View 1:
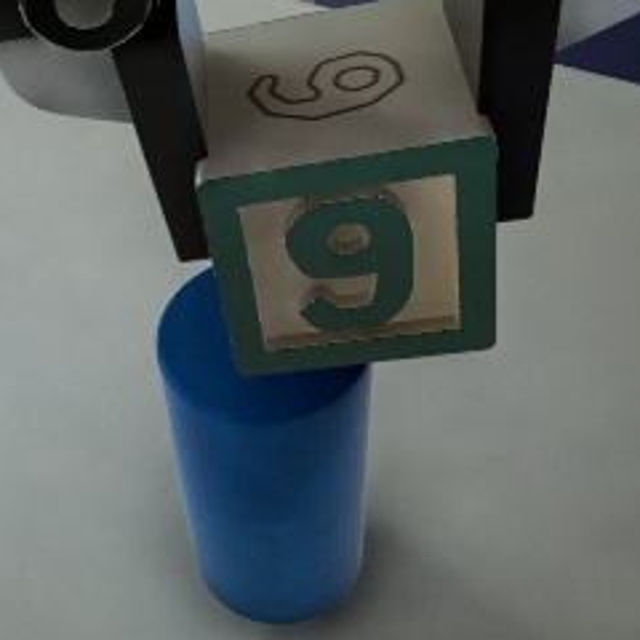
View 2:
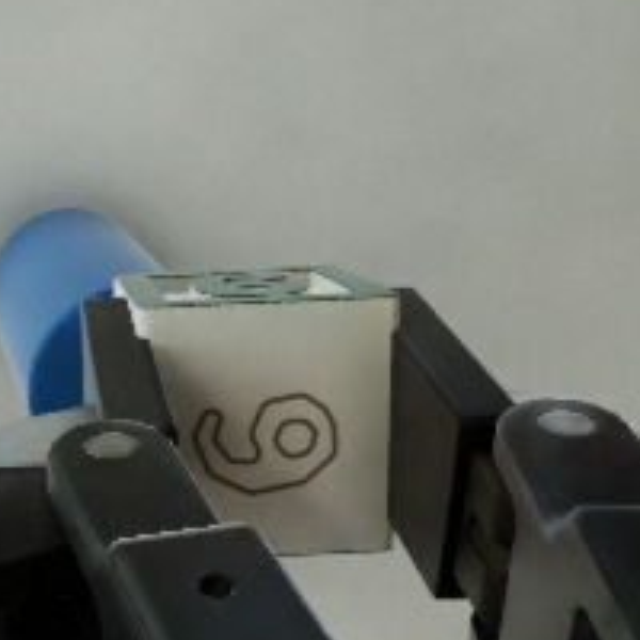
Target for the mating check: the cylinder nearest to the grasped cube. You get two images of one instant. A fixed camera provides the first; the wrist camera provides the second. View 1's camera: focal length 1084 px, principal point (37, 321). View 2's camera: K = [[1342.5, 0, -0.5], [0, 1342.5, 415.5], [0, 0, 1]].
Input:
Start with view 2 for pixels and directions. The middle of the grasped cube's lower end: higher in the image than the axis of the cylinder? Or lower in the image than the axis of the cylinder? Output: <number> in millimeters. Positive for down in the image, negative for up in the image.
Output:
-2.9
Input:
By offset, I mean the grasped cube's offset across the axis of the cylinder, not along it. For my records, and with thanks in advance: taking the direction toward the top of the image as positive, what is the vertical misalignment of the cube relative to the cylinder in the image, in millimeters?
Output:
+2.9 mm
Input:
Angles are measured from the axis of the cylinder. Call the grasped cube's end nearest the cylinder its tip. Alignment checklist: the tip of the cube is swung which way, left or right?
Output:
right
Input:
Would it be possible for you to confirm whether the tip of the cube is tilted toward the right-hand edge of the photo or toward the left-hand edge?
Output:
It is tilted toward the right-hand edge.
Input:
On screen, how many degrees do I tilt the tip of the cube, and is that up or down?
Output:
6°, up
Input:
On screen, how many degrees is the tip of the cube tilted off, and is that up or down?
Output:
6°, down
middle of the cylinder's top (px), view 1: (261, 329)
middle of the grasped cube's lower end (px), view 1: (350, 279)
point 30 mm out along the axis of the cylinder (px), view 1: (250, 163)
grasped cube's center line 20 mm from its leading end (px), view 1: (336, 153)
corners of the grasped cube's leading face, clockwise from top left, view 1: (232, 221), (453, 189), (496, 349), (237, 378)
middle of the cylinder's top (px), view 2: (130, 388)
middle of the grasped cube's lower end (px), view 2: (223, 379)
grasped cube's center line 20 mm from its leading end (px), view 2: (252, 413)
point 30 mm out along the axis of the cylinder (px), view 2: (180, 468)
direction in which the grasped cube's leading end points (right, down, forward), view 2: [-0.01, -0.23, 0.97]
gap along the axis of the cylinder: 6.1 mm
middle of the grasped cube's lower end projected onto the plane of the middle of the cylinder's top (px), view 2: (212, 366)
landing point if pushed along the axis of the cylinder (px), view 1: (349, 309)
